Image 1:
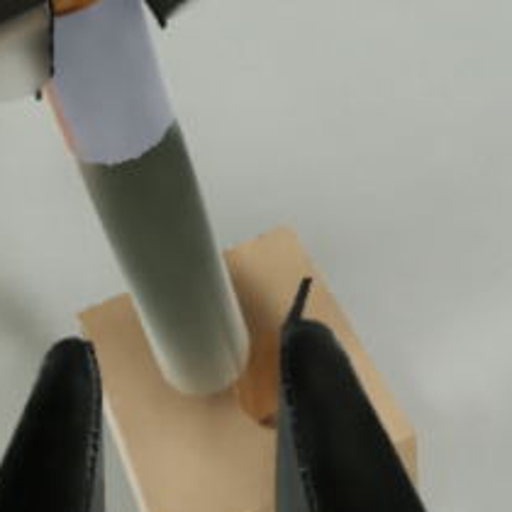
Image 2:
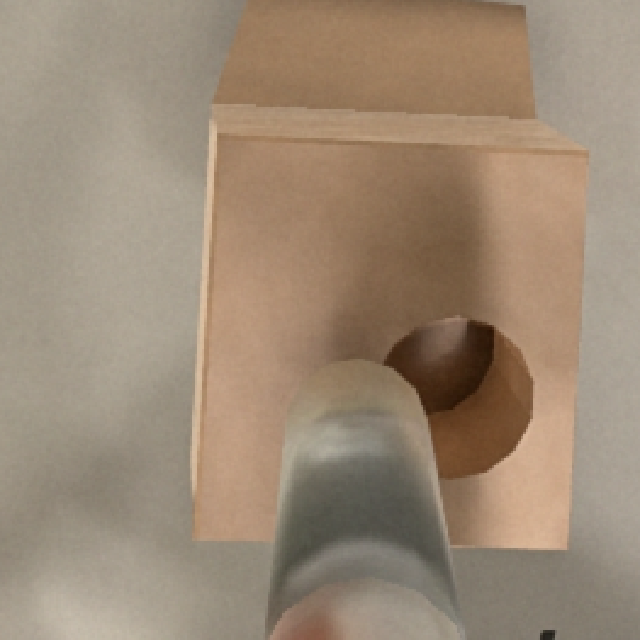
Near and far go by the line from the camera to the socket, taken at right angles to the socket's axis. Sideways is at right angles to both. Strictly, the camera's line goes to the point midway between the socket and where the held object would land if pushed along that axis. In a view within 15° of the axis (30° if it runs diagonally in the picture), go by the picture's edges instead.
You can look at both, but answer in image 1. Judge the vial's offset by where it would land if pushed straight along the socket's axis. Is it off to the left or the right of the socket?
left

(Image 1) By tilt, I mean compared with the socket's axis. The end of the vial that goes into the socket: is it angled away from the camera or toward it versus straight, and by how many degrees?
Away from the camera, 1.8°

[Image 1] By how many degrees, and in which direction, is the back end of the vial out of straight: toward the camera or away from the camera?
1.8°, toward the camera

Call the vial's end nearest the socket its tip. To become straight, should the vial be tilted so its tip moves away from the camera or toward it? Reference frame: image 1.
It should be tilted so its tip moves toward the camera.

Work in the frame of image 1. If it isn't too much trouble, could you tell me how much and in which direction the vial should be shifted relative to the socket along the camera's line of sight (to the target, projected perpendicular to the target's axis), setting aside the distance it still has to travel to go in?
2.6 mm away from the camera

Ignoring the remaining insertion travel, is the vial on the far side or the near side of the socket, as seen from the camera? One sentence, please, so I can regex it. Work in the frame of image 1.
It is on the near side.

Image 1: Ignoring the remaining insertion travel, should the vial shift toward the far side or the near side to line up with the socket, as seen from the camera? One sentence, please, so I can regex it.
It should shift toward the far side.

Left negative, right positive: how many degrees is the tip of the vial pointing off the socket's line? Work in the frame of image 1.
5.5°

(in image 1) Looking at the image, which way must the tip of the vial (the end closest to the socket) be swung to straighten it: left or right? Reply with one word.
left

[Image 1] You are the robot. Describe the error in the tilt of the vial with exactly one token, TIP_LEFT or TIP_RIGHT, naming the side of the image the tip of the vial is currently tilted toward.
TIP_RIGHT
